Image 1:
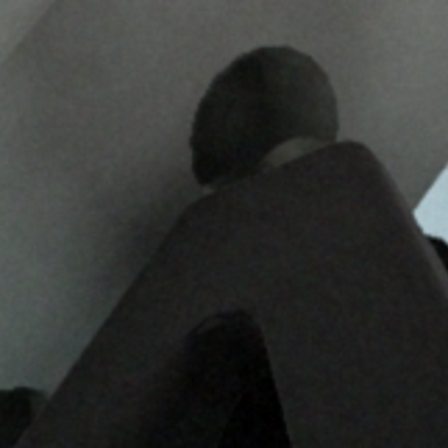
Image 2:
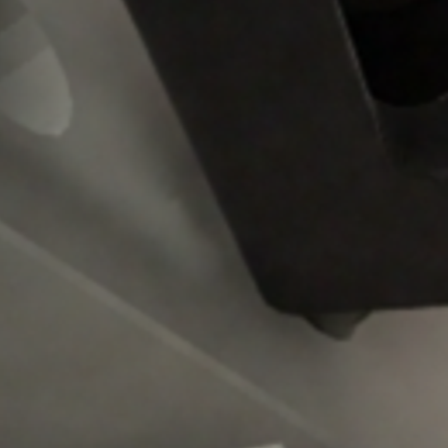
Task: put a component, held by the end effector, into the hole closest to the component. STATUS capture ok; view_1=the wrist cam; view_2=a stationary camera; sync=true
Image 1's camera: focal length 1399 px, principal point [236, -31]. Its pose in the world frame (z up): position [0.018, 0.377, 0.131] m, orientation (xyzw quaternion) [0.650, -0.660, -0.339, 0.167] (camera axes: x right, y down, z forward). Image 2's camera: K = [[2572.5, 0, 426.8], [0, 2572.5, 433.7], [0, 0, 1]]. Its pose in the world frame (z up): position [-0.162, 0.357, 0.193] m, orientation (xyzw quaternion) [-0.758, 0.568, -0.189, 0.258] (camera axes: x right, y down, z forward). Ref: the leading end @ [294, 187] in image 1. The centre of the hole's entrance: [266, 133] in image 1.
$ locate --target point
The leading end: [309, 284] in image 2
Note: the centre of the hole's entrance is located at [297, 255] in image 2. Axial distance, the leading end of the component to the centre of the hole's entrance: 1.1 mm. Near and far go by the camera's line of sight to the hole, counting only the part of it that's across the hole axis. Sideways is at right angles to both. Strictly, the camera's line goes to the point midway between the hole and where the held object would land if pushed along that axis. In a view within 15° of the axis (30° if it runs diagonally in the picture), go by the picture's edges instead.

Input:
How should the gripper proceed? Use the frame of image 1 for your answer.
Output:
Tilt the component's back end 10 degrees toward the top of the picture and 3 degrees to the far side, pivoting on its leading end. Shift the component 2.8 mm toward the top of the picture and 3.3 mm to the near side. Then guide it straight in.
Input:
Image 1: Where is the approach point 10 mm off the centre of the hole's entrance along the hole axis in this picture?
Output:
[351, 167]
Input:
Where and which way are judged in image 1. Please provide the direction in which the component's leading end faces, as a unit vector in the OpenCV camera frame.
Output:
[-0.42, -0.26, 0.87]
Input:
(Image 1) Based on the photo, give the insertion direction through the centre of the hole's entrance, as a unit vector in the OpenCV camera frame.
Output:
[-0.54, -0.13, 0.83]
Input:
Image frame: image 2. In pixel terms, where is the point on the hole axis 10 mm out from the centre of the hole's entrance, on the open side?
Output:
[420, 176]
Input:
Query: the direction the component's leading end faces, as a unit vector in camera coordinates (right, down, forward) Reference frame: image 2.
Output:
[-0.69, 0.54, 0.47]
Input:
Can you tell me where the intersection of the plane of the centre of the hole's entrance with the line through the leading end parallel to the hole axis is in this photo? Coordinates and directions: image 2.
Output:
[296, 293]
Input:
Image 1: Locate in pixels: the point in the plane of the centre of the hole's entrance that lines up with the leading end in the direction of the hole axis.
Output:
[285, 183]
